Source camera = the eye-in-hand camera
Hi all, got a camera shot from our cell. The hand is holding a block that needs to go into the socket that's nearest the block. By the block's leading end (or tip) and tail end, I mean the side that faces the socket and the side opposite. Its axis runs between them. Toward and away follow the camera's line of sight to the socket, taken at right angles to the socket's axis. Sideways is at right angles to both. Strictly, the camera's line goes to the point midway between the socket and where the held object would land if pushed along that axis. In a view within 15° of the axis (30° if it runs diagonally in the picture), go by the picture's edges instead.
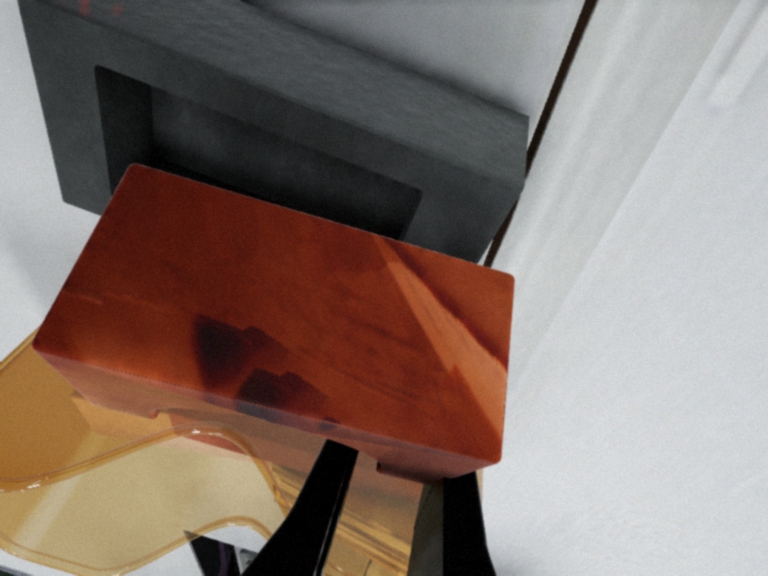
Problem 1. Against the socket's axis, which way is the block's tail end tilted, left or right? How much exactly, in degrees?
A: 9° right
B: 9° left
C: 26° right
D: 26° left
A
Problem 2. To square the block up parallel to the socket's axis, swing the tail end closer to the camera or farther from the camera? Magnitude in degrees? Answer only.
13° closer
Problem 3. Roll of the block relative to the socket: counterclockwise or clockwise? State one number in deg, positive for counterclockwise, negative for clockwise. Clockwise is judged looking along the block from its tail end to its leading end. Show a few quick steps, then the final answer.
Across its leading end, its midline runs from (146, 216) to (480, 310)
Matched to the socket, that would run from (146, 217) to (481, 310)
So it's rolled about 1° clockwise
=> -1
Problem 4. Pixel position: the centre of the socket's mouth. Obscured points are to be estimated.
(253, 195)
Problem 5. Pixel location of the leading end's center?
(320, 265)
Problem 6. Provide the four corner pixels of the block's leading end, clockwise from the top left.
(129, 158), (517, 273), (451, 339), (158, 258)
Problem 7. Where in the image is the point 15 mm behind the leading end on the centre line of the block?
(297, 344)
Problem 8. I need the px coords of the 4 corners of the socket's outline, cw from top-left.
(93, 62), (424, 191), (378, 298), (111, 198)
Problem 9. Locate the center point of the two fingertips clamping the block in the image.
(401, 427)
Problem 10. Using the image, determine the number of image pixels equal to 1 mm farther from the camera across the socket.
3.7
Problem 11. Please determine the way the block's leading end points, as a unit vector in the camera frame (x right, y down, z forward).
[0.18, -0.86, 0.47]
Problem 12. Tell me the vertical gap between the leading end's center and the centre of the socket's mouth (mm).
14.2
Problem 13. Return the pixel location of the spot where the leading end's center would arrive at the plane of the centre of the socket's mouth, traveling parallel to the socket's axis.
(342, 216)
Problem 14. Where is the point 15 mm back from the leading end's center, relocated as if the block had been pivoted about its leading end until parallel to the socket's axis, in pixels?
(290, 330)
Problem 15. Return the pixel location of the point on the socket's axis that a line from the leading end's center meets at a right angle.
(221, 241)
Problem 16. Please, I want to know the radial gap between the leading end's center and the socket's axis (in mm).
18.0
